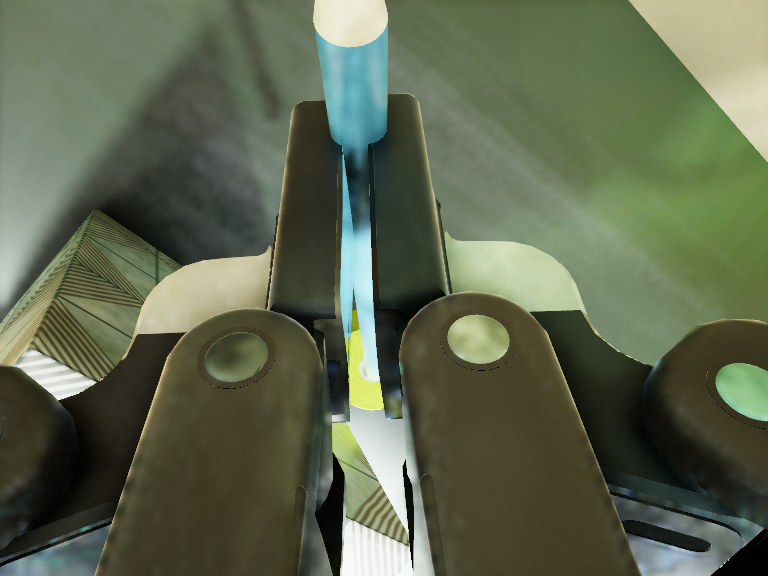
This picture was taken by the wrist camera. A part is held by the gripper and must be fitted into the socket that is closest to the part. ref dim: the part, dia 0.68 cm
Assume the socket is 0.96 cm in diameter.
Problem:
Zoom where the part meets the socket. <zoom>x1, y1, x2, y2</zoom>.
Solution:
<zoom>330, 310, 430, 410</zoom>
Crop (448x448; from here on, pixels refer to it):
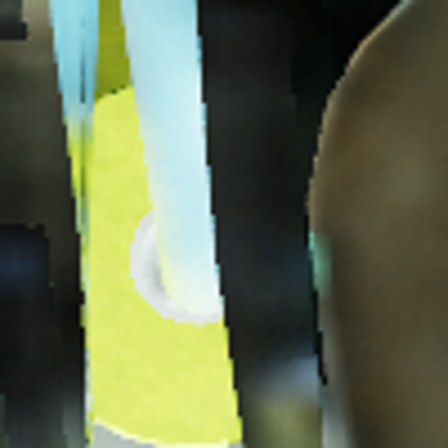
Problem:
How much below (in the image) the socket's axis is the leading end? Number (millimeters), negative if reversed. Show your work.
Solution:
Leading end at (205, 274), socket at (194, 258)
Gap along the axis ≈ 28.1 mm
Pushed straight in, it lands at (168, 278)
Its miss has a component of 19.6 px toward the bottom of the picture
Scale that way ≈ 11.38 px/mm
Offset = 19.6 / 11.38 = 1.7 mm
=> +1.7
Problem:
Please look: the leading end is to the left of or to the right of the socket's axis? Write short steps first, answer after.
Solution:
Leading end at (205, 274), socket at (194, 258)
Gap along the axis ≈ 28.1 mm
Pushed straight in, it lands at (168, 278)
Its miss has a component of 26.5 px to the left
Scale that way ≈ 11.2 px/mm
Offset = 26.5 / 11.2 = 2.4 mm
=> Left
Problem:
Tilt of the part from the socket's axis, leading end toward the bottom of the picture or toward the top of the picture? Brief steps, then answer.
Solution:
Leading end at (205, 274)
50 mm back along its center line: (193, 103)
If it were straight, that would be at (306, 263)
The difference has a component of 160.6 px toward the top of the picture
At about 16.94 px/mm, that's 160.6 / 16.94 = 9.5 mm
Its rear end leans asin(9.5 / 50) = 11° that way, so its leading end points toward the bottom of the picture
=> Down
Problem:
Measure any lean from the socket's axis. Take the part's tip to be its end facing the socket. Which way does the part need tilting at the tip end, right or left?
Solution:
Left
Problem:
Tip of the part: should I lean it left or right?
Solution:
Left.
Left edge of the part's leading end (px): (162, 275)
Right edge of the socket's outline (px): (248, 258)
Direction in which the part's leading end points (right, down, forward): [0.00, 0.34, 0.94]
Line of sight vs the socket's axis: 7°
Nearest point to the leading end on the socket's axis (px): (235, 251)
